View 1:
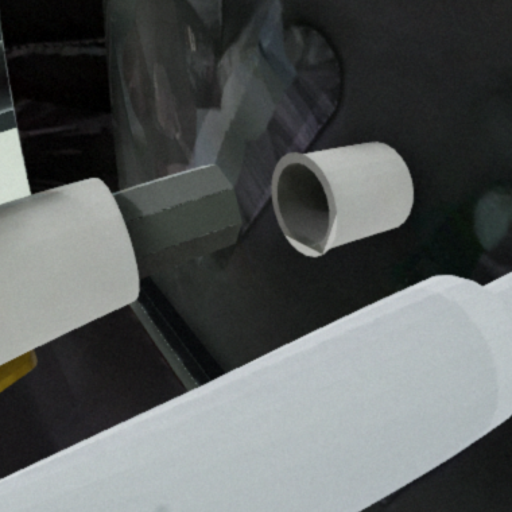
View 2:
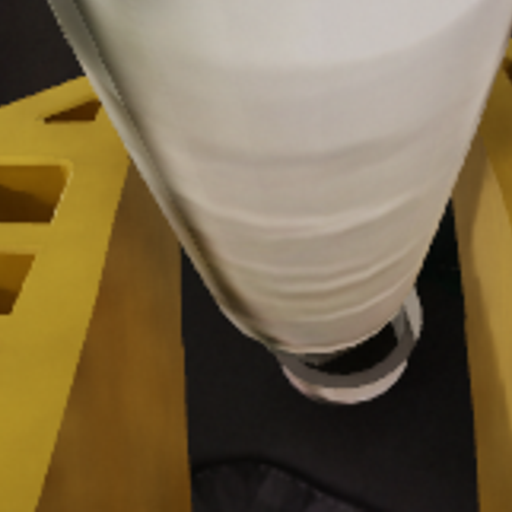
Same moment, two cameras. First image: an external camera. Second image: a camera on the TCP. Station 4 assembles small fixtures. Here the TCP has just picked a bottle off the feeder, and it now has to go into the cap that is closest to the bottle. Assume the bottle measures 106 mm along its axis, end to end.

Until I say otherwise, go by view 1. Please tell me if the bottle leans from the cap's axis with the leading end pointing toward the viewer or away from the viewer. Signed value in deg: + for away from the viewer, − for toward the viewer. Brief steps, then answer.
If it were straight, the bottle would be seen about 65° from end-on
It's seen about 65° from end-on
Its rear end leans 65 - 65 = 0°
=> 0
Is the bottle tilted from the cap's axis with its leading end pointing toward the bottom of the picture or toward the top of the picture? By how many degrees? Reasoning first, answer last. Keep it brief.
Leading end at (218, 204)
30 mm back along its center line: (74, 252)
If it were straight, that would be at (74, 250)
The difference has a component of 2.4 px toward the bottom of the picture
At about 5.5 px/mm, that's 2.4 / 5.5 = 0.4 mm
Its rear end leans asin(0.4 / 30) = 1° that way, so its leading end points toward the top of the picture
=> up, 1°
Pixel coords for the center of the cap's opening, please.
(302, 204)
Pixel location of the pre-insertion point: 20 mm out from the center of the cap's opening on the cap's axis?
(222, 228)
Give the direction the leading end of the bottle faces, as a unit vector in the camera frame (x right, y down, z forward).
[0.83, -0.39, 0.39]
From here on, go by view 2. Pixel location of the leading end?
(312, 305)
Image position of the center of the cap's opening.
(342, 318)
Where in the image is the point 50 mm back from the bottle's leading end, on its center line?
(306, 175)
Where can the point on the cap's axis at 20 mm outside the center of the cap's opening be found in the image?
(342, 285)
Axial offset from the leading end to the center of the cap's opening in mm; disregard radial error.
19.2 mm
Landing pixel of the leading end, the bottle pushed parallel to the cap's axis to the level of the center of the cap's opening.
(316, 335)
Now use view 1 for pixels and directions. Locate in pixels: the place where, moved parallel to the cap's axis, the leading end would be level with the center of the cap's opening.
(296, 183)
